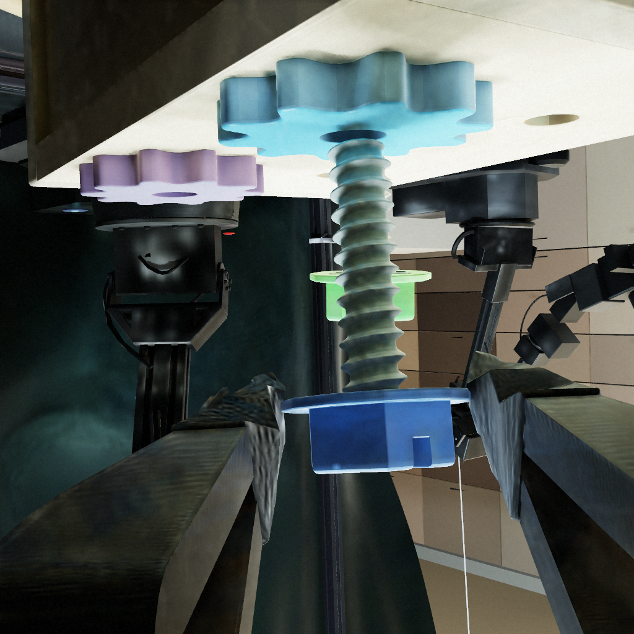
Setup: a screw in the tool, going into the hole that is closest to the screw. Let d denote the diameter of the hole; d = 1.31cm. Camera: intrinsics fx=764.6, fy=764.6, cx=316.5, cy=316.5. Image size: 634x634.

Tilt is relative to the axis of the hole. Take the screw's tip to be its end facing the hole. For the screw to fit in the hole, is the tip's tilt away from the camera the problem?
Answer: Yes
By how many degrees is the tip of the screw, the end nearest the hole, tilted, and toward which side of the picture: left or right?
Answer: 2° to the left
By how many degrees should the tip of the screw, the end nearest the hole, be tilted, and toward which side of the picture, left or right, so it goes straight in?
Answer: 2° to the right
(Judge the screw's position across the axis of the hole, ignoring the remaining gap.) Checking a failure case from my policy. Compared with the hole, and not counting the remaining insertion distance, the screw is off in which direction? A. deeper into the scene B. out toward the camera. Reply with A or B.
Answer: B
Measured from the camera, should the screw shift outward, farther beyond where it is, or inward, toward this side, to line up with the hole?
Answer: Outward
